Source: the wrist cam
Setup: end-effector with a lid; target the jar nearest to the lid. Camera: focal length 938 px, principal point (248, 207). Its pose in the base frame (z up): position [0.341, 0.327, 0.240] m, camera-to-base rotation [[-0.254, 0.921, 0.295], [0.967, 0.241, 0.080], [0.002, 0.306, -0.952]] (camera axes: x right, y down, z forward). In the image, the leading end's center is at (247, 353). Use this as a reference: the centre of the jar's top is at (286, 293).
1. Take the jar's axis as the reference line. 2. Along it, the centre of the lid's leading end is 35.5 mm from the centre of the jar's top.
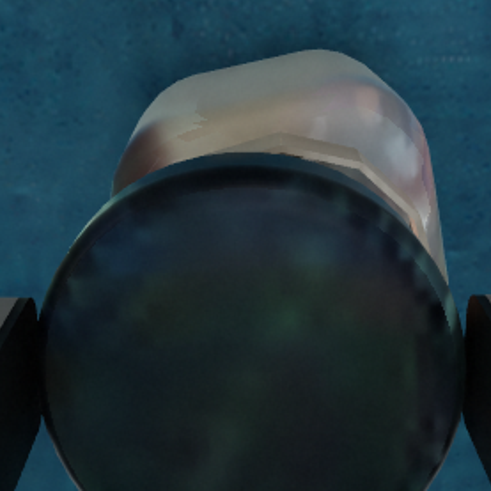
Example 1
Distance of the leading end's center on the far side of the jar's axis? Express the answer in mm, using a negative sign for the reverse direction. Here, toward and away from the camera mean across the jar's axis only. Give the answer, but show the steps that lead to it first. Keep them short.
Leading end at (247, 353), jar at (286, 293)
Gap along the axis ≈ 35.5 mm
Pushed straight on, it lands at (247, 272)
Its miss has a component of 24.0 px toward the camera
Scale that way ≈ 4.64 px/mm
Offset = 24.0 / 4.64 = 5.2 mm
So: -5.2
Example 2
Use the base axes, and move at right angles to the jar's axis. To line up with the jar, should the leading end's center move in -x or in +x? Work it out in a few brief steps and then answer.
Move right ≈ 7.5 mm, along [-0.31, 0.95, 0.00]
Move away from the camera ≈ 5.2 mm, along [0.95, 0.31, 0.00]
x: 7.5 × -0.31 + 5.2 × 0.95 = 2.6 mm
So: +x
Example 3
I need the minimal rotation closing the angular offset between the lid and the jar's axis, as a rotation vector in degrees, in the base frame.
[0, 2, 0]
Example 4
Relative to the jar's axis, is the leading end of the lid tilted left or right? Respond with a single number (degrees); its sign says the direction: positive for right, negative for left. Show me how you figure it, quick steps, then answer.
Leading end at (247, 353)
10 mm back along its center line: (247, 380)
If it were straight, that would be at (247, 382)
The difference has a component of 0.3 px right
At about 6.54 px/mm, that's 0.3 / 6.54 = 0.0 mm
Its tail end leans asin(0.0 / 10) = 0° that way
So: 0
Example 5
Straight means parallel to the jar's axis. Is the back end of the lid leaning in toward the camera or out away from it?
toward
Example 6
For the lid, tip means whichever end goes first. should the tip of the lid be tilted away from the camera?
no
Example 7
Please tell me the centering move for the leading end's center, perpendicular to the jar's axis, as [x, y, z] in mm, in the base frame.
[2.6, 8.8, 0.0]
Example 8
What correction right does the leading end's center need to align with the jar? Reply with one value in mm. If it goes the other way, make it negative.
7.5
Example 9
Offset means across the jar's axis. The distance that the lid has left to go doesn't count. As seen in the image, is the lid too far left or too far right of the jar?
Too far left
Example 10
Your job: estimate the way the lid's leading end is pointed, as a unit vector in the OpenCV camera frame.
[0.00, -0.28, 0.96]
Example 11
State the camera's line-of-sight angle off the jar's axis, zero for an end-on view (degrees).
23 deg
